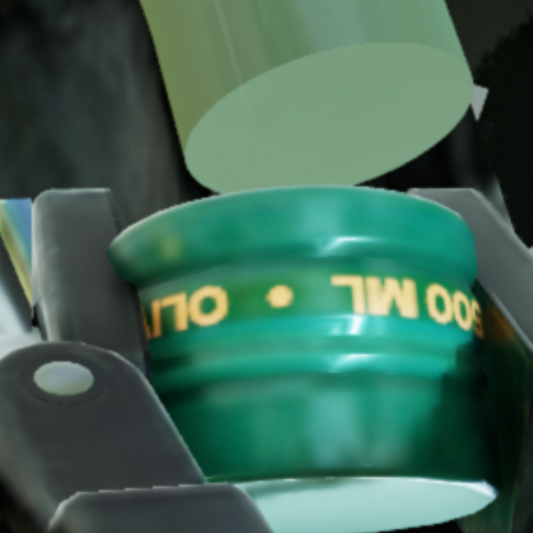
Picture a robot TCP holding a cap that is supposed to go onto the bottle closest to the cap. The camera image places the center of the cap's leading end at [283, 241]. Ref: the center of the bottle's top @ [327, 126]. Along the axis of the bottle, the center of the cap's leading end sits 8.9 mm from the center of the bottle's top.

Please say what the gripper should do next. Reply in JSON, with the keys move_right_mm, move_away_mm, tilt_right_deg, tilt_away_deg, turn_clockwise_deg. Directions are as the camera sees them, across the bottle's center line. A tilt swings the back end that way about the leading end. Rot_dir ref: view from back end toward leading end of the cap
{"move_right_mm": 6.3, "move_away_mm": -1.3, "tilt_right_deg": 11, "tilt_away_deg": -7, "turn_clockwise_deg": 0}
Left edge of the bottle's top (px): [185, 167]
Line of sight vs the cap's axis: 72°
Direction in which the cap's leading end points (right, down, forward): [-0.01, -0.94, 0.33]
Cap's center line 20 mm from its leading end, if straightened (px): [346, 458]
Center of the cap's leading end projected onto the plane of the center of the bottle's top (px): [258, 153]
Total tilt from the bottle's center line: 13°
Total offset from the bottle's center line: 6.5 mm
